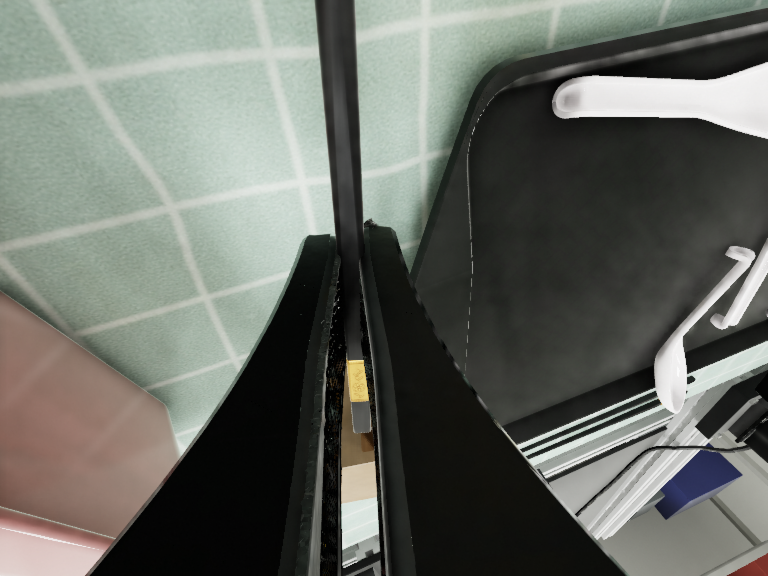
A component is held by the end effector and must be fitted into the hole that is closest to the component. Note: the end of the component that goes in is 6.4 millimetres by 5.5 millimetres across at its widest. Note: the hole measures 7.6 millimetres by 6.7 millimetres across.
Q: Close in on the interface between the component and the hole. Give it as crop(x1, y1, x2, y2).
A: crop(290, 370, 390, 470)
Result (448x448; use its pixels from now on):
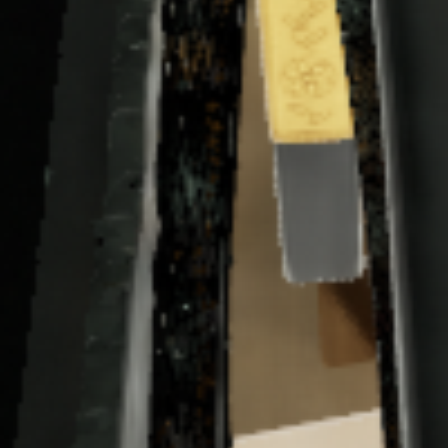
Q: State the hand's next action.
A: Swing the component's back end 15° to the left and 4° toward the bottom of the picture, pivoting on its leading end. Shift the component 0.7 mm toward the bottom of the picture. Then guide it straight in.
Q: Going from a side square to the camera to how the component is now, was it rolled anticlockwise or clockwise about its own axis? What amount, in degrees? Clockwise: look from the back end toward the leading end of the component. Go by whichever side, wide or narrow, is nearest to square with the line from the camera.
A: 1° clockwise
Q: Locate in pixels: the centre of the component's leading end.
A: (323,243)
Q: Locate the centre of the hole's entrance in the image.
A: (362,309)
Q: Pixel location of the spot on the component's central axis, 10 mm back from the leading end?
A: (318,165)
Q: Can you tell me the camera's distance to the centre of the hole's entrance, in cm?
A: 13.2 cm
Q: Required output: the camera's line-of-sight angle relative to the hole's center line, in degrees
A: 28
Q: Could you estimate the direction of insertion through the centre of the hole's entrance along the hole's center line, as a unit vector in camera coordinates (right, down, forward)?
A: [0.25, 0.68, 0.69]
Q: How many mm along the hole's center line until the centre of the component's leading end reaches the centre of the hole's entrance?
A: 9.9 mm
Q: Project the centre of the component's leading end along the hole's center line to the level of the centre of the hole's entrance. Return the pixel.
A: (362,300)
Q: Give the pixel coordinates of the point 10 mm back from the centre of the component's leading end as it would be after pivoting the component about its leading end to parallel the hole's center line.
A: (278,178)
